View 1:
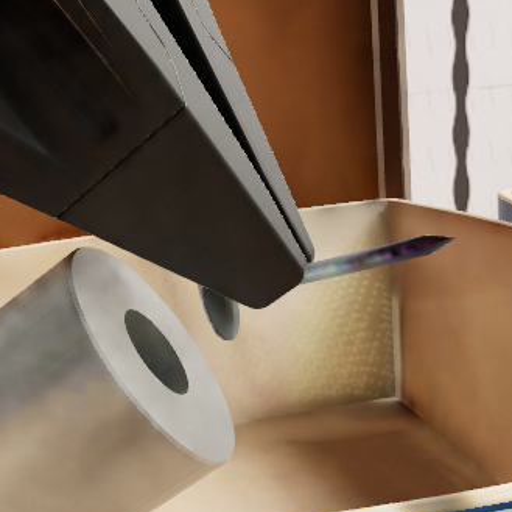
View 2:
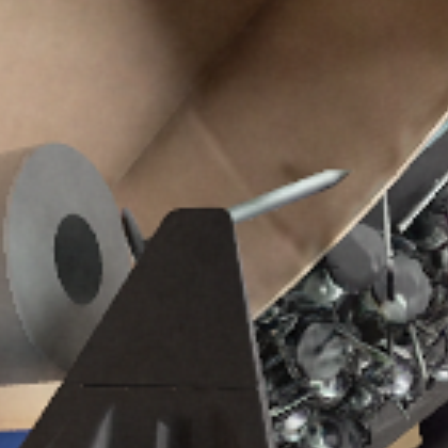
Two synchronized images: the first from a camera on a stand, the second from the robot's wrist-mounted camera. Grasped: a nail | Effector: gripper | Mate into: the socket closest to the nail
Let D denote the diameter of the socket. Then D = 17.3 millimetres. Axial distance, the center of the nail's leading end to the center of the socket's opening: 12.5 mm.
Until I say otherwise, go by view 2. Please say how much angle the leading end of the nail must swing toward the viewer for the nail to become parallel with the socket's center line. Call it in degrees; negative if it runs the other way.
-18
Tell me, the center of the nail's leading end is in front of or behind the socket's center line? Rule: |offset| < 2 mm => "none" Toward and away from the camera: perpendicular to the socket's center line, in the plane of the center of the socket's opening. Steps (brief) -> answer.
View 2: leading end at (132, 253), socket at (79, 259)
View 1: leading end at (210, 295), socket at (156, 351)
Let g be the gap along the axis, d the offset away from view 2's camera, and s the offset downward in view 2
s ≈ 0.3 mm
In view 2 it looks 9.2 mm out along the axis: 0.87 g + 0.49 d = 9.2
In view 1 it looks 12.8 mm out along the axis: 0.95 g - 0.26 d - 0.19 s = 12.8
Solving: g = 12.6 mm, d = -3.5 mm
=> in front
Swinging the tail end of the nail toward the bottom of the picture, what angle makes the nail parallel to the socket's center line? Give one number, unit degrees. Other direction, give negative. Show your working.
Leading end at (132, 253)
30 mm back along its center line: (295, 191)
If it were straight, that would be at (303, 228)
The difference has a component of 39.0 px toward the top of the picture
At about 6.06 px/mm, that's 39.0 / 6.06 = 6.4 mm
Its tail end leans asin(6.4 / 30) = 12° that way, so its leading end points toward the bottom of the picture
=> +12
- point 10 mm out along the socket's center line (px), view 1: (203, 318)
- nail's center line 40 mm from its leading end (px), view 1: (451, 235)
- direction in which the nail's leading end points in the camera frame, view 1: [-0.88, 0.20, 0.42]
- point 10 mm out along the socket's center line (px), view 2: (128, 252)
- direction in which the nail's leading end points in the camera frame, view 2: [-0.93, 0.35, 0.04]
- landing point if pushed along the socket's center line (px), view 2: (69, 262)
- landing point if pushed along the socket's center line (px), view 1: (153, 337)
